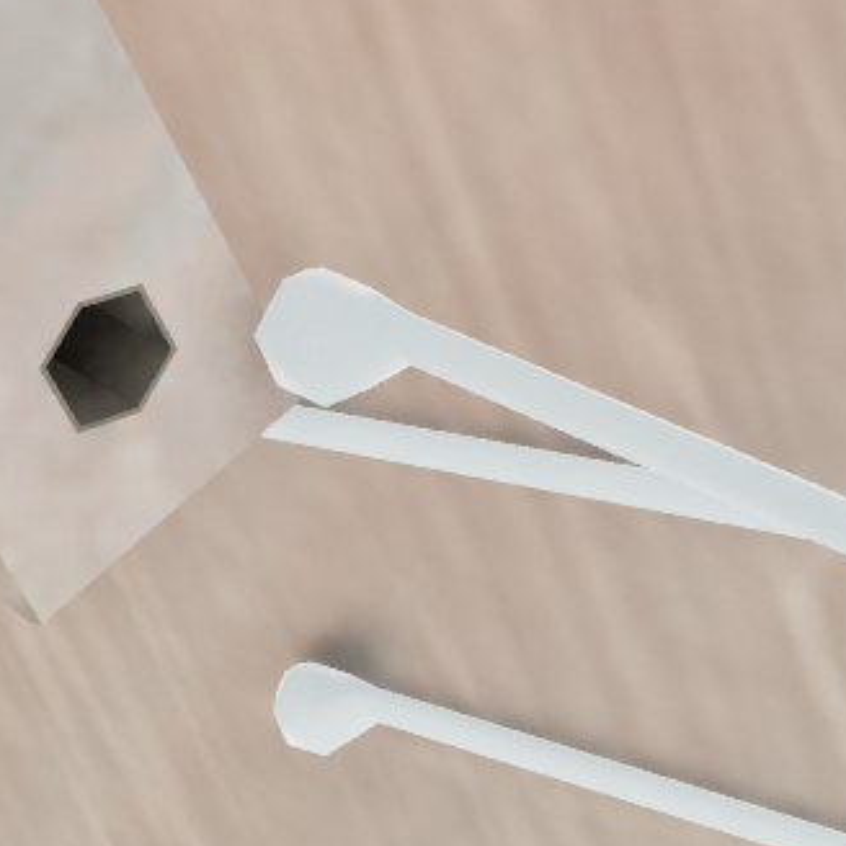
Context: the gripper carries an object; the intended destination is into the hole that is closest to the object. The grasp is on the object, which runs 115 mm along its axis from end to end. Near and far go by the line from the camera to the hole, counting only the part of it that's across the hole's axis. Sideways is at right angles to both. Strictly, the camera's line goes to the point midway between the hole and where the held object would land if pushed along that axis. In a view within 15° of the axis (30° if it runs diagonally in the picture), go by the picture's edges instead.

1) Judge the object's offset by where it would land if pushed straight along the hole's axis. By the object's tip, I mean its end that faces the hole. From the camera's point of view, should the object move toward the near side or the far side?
Toward the near side.

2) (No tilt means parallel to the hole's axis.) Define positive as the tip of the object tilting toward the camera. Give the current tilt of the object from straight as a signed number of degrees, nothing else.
7

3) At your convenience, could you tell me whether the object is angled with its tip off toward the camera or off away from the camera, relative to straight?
Toward

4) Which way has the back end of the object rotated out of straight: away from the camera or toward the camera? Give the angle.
Away from the camera, 7°

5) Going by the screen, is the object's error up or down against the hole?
The error is up on the screen.

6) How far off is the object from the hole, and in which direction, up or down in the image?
4.5 mm up

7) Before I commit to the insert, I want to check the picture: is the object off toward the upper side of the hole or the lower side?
It's off toward the upper side in the picture.

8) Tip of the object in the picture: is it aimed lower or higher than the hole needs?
lower

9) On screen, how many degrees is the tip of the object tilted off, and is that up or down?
3°, down

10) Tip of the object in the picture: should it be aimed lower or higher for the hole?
higher
